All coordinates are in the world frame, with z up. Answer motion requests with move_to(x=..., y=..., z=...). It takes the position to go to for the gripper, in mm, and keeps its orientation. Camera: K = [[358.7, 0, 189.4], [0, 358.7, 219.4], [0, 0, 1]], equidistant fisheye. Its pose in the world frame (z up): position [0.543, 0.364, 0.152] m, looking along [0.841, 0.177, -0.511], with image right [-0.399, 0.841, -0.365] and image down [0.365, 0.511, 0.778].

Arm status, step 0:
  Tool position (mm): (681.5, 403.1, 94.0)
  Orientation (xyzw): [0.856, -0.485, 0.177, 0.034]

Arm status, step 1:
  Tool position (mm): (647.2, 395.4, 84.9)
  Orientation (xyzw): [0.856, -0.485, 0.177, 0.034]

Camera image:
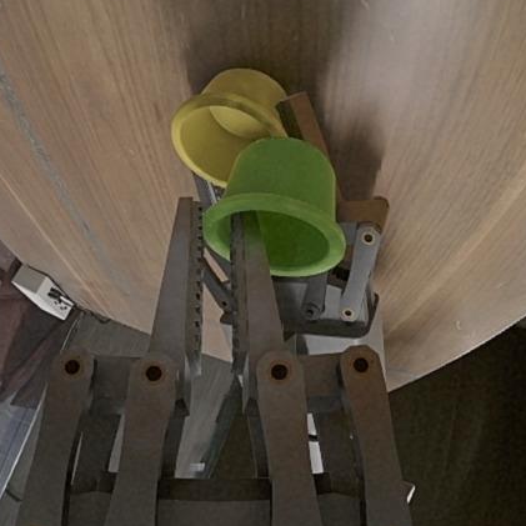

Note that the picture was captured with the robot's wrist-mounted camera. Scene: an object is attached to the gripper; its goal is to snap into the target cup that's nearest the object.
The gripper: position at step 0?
(681.5, 403.1, 94.0)

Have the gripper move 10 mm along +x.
move_to(x=657.2, y=395.4, z=84.9)
